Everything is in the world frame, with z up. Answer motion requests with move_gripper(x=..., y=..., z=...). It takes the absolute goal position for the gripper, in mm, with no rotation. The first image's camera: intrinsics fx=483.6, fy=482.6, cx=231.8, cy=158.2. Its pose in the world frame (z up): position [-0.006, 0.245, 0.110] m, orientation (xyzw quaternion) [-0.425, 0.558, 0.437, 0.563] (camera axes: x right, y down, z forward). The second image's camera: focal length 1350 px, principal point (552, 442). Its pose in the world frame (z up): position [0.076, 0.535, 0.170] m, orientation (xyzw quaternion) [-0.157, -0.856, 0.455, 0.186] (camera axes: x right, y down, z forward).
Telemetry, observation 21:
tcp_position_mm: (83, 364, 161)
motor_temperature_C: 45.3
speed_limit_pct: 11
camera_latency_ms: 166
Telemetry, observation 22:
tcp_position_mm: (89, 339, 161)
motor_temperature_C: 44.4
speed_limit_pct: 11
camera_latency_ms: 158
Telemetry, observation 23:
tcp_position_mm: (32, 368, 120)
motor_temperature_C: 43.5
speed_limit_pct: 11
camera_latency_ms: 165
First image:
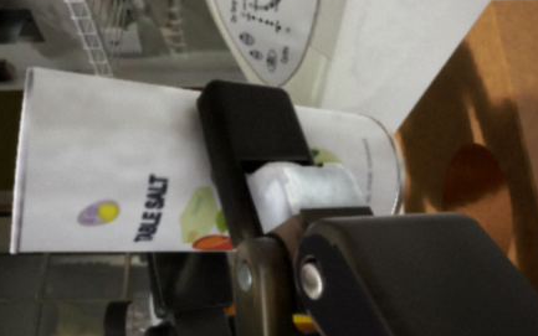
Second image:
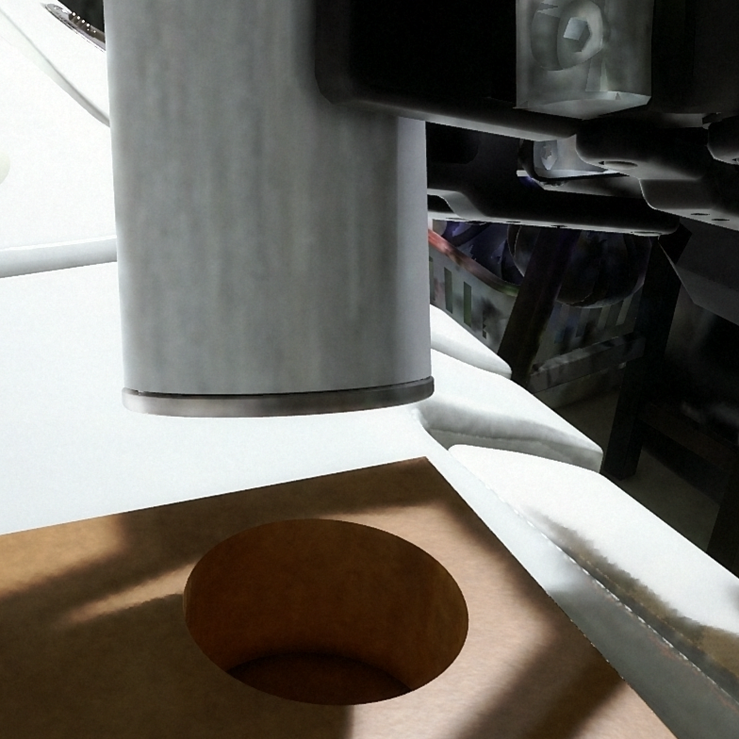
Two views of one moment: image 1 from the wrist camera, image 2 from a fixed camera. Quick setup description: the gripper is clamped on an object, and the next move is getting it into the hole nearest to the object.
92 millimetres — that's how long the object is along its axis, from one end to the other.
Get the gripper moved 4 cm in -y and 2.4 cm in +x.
move_gripper(x=56, y=328, z=120)
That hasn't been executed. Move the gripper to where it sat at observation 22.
move_gripper(x=89, y=339, z=161)
